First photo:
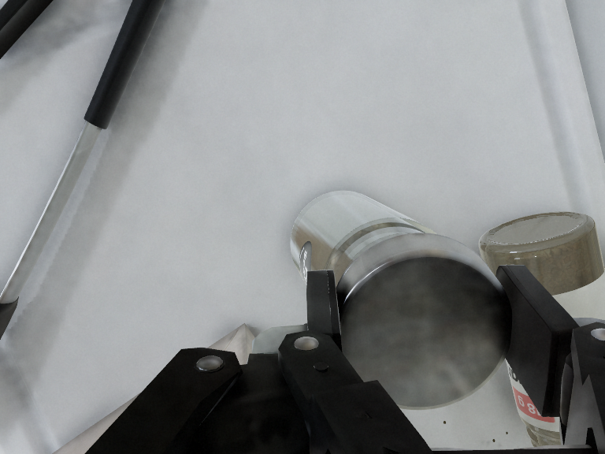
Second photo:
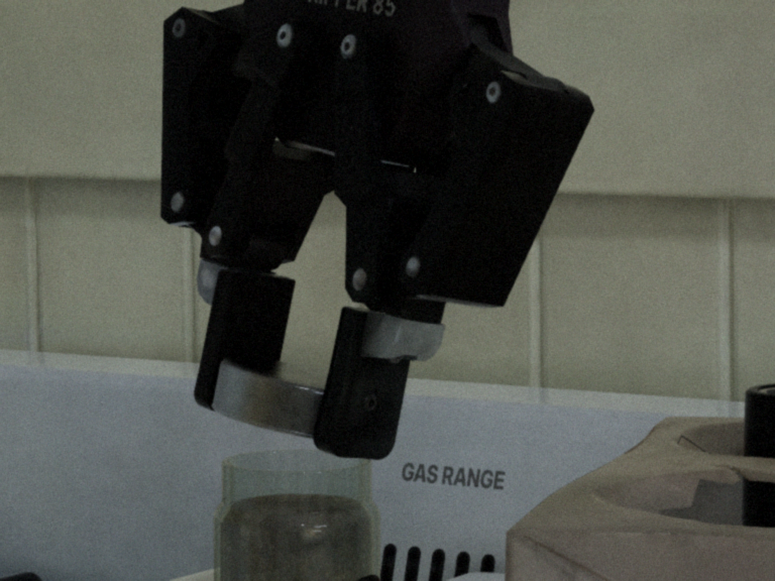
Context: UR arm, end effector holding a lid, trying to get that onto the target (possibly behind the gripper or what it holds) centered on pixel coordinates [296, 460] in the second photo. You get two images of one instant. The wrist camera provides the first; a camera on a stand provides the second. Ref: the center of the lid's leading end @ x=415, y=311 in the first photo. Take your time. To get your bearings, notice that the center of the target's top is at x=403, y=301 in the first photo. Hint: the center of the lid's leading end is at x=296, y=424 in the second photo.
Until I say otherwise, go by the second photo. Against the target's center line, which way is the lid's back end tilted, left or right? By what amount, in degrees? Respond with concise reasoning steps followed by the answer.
Leading end at x=296, y=424
10 mm back along its center line: x=303, y=386
If it were straight, that would be at x=296, y=385
The difference has a component of 7.6 px right
At about 3.88 px/mm, that's 7.6 / 3.88 = 2.0 mm
Its back end leans asin(2.0 / 10) = 12° that way, so its leading end points left
So: 12° right
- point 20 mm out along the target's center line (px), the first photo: x=426, y=323
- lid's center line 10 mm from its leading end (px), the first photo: x=422, y=329
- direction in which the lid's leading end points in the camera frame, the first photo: [-0.01, -0.32, 0.95]
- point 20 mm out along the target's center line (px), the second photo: x=296, y=383
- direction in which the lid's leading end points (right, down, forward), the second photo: [-0.20, 0.98, 0.08]
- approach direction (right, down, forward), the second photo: [0.00, 1.00, 0.09]
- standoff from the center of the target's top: 9.4 mm
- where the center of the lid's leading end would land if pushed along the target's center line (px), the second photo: x=296, y=460
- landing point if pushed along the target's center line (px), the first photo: x=404, y=301

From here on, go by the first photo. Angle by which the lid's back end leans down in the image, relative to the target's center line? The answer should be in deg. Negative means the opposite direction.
9

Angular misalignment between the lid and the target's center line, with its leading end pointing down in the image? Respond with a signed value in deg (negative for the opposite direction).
-9
